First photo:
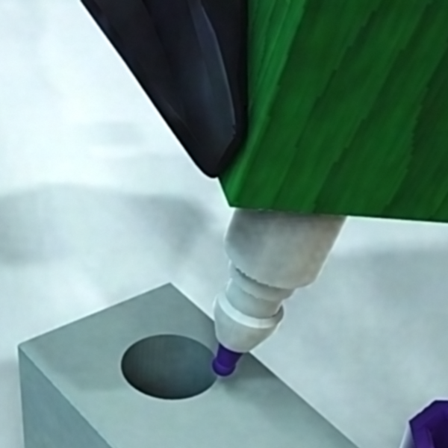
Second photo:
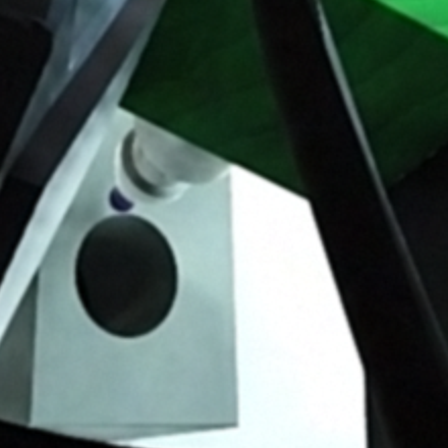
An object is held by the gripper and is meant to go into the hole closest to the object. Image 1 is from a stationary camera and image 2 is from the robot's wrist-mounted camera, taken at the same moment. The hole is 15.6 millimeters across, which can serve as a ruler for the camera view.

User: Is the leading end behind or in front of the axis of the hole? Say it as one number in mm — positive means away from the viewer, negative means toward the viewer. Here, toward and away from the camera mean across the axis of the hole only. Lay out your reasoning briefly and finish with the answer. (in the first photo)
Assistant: The first photo: leading end at (220,372), hole at (169,366)
The second photo: leading end at (117,203), hole at (127,274)
Let g be the gap along the axis, d the offset away from the first photo's camera, and s the offset to the right in the first photo
s ≈ 8.0 mm
In the first photo it looks -0.5 mm out along the axis: 0.75 g + 0.66 d - 0.02 s = -0.5
In the second photo it looks 1.1 mm out along the axis: 0.51 g - 0.75 d - 0.43 s = 1.1
Solving: g = 3.0 mm, d = -4.0 mm
So: -4.0
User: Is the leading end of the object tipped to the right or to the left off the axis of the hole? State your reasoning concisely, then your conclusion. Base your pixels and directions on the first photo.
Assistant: Leading end at (220,372)
50 mm back along its center line: (349,77)
If it were straight, that would be at (260,54)
The difference has a component of 90.1 px to the right
At about 8.58 px/mm, that's 90.1 / 8.58 = 10.5 mm
Its tail end leans asin(10.5 / 50) = 12° that way, so its leading end points to the left
So: left
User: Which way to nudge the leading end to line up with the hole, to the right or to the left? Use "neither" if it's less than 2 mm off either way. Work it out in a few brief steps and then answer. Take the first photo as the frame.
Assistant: Leading end at (220,372), hole at (169,366)
Gap along the axis ≈ 3.1 mm
Pushed straight in, it lands at (218,387)
Its miss has a component of 50.6 px to the right
Scale that way ≈ 6.36 px/mm
Offset = 50.6 / 6.36 = 8.0 mm
So: left
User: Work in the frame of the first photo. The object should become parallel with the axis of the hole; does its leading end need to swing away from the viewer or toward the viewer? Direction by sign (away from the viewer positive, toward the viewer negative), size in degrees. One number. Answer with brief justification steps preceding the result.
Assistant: If it were straight, the object would be seen about 49° from end-on
It's seen about 48° from end-on
Its tail end leans 49 - 48 = 1° toward the viewer, so its leading end points away from the viewer
So: -1
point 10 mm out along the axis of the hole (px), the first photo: (173,316)
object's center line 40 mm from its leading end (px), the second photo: (248,62)
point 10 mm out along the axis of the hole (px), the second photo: (166,261)
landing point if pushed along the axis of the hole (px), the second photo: (106,208)
